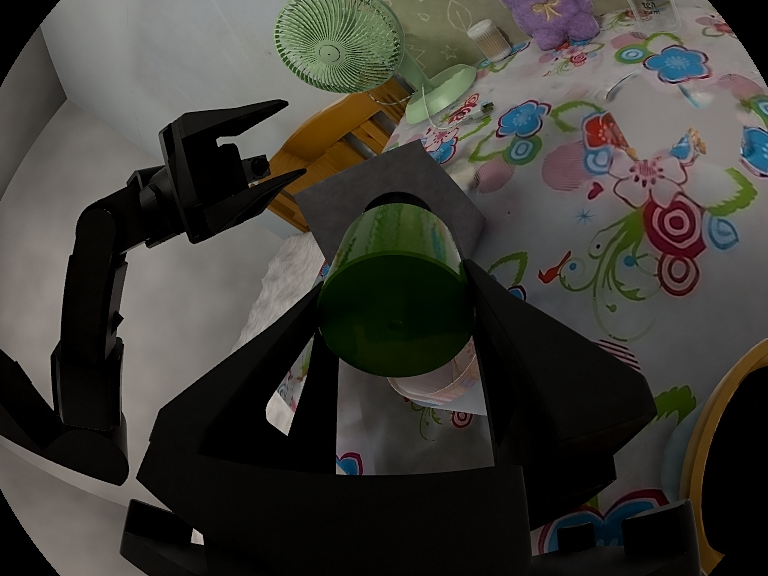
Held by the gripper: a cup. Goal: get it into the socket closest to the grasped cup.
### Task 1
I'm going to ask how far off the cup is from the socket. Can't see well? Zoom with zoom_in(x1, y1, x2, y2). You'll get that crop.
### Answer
zoom_in(330, 120, 560, 350)
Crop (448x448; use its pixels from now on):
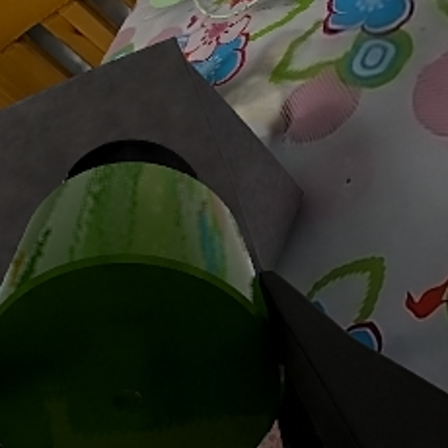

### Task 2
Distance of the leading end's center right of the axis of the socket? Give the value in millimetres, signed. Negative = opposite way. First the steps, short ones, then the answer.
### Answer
Leading end at (132, 272), socket at (131, 214)
Gap along the axis ≈ 71.3 mm
Pushed straight in, it lands at (134, 195)
Its miss has a component of 1.7 px right
Scale that way ≈ 2.92 px/mm
Offset = 1.7 / 2.92 = 0.6 mm
So: 0.6

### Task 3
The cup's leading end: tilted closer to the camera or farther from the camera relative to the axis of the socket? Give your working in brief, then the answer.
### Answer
If it were straight, the cup would be seen about 22° from end-on
It's seen about 27° from end-on
Its tail end leans 27 - 22 = 5° farther from the camera, so its leading end points closer to the camera
So: Closer

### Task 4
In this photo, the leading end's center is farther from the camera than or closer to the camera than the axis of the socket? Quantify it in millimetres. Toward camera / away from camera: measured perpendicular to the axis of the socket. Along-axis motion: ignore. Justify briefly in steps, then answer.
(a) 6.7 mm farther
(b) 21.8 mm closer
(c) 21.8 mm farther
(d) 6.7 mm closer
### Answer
Leading end at (132, 272), socket at (131, 214)
Gap along the axis ≈ 71.3 mm
Pushed straight in, it lands at (134, 195)
Its miss has a component of 18.8 px closer to the camera
Scale that way ≈ 2.8 px/mm
Offset = 18.8 / 2.8 = 6.7 mm
So: d

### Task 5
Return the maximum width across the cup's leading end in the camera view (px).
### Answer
227

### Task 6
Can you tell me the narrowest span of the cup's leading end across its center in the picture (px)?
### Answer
202

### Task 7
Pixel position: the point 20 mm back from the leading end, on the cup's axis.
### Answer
(131, 318)

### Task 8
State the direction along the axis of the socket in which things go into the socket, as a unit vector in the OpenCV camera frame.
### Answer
[0.05, -0.46, 0.89]

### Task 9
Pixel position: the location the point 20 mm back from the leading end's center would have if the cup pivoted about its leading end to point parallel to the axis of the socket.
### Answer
(132, 310)
